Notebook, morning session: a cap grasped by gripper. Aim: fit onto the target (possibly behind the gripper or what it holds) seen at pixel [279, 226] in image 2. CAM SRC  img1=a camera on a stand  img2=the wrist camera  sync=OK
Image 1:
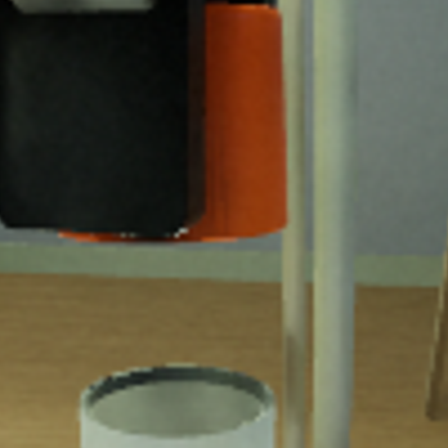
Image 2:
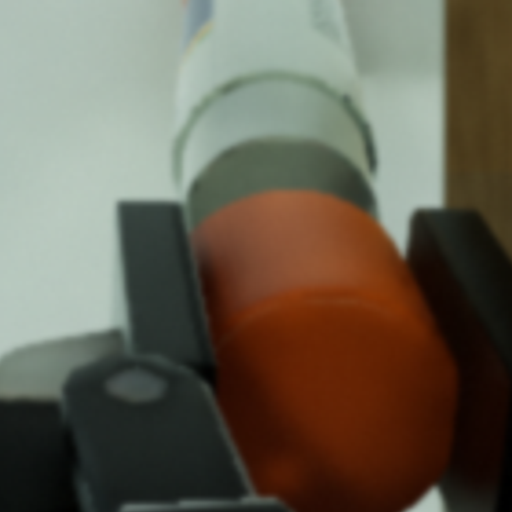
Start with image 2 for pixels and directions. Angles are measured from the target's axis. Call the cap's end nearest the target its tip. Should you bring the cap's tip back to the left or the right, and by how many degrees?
The right, 6°
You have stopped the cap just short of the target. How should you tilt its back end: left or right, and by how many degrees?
Left, 6°
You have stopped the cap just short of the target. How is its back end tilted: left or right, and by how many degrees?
Right, 6°
